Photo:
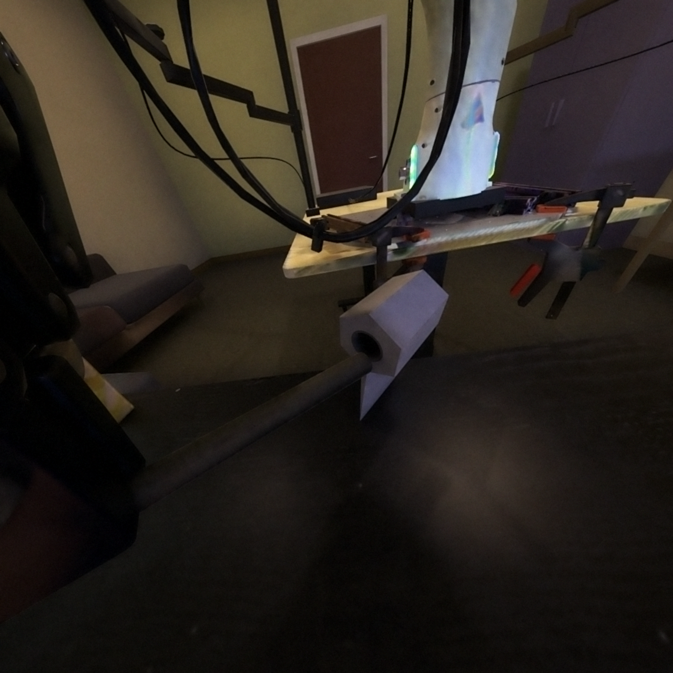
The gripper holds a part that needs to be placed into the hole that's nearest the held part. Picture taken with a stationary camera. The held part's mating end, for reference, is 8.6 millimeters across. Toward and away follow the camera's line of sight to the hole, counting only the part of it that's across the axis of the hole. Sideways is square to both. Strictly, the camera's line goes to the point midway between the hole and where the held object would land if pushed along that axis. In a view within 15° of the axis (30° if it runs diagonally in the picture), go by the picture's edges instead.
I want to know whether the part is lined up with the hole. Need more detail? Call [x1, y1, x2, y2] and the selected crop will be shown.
[280, 290, 420, 430]
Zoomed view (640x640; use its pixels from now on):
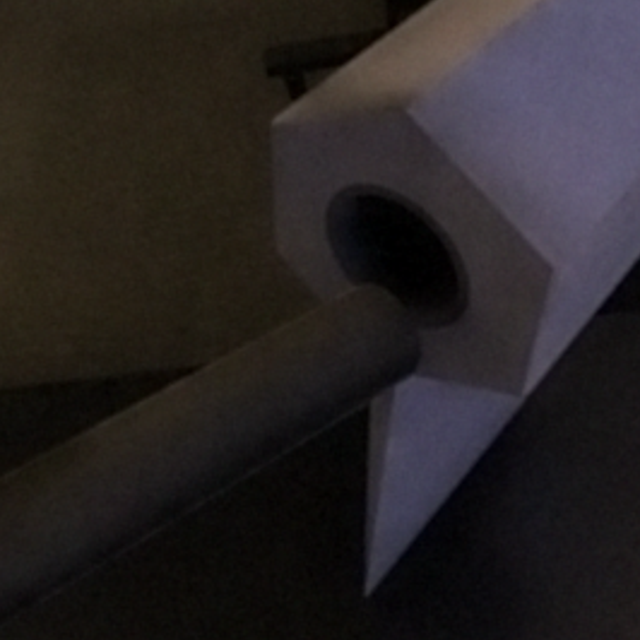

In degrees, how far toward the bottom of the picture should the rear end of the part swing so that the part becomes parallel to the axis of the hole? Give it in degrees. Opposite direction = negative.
13

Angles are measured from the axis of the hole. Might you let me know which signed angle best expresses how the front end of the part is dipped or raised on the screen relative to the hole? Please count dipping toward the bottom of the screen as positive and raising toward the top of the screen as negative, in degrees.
+13°

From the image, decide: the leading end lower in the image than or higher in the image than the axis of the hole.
lower

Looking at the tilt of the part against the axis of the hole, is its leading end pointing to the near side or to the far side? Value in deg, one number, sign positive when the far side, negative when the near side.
-3

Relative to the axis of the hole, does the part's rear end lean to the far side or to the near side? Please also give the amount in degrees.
far side, 3°
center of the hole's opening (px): (393, 258)
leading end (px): (390, 326)
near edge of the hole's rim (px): (426, 223)
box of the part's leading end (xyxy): [357, 280, 426, 373]
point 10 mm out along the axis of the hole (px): (322, 326)
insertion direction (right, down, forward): [0.66, -0.53, 0.53]
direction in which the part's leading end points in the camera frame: [0.82, -0.38, 0.44]
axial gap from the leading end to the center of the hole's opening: 5.4 mm
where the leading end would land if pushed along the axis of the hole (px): (427, 289)
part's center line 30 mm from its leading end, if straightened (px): (126, 595)
